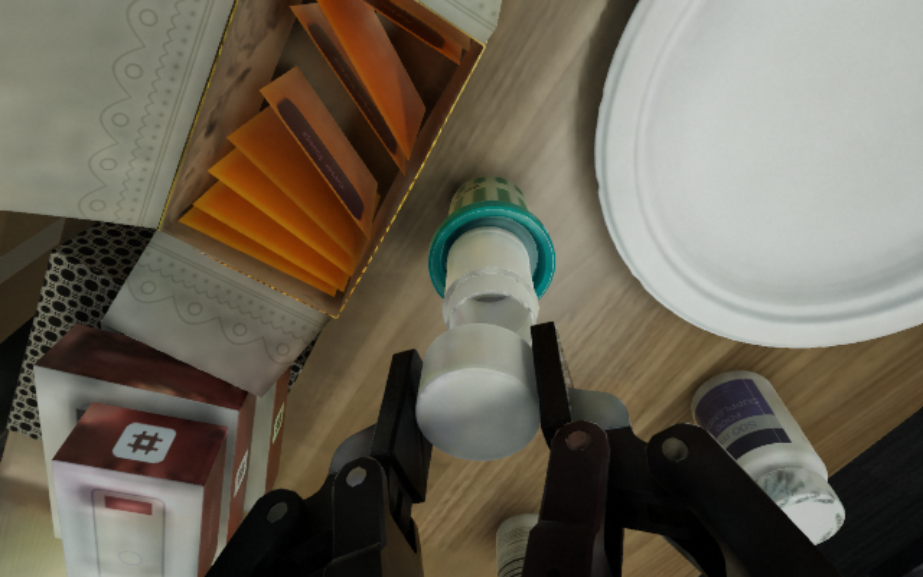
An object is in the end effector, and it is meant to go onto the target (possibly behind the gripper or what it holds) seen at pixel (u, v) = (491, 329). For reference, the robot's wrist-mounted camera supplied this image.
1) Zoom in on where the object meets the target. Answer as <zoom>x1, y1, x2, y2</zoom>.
<zoom>340, 220, 580, 460</zoom>
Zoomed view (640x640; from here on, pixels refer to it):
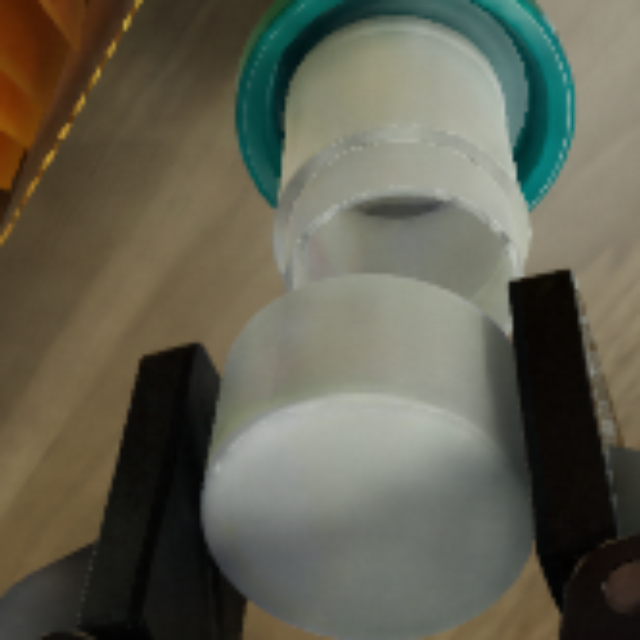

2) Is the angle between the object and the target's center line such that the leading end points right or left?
Right

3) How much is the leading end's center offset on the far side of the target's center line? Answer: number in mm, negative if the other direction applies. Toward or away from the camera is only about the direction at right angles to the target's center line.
-5

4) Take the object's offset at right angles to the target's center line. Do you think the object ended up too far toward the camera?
Yes

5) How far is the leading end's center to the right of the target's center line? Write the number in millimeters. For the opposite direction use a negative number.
-3

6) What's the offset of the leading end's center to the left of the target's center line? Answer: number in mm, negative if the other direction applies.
3
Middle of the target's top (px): (403, 292)
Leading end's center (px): (374, 398)
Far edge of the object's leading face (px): (377, 512)
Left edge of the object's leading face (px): (221, 396)
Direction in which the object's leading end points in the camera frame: [0.07, -0.53, 0.85]
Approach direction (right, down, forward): [0.02, -0.50, 0.86]
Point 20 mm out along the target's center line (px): (406, 393)
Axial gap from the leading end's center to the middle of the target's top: 28 mm
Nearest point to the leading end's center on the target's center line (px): (408, 437)
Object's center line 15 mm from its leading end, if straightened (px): (375, 494)
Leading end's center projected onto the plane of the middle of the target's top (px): (373, 256)
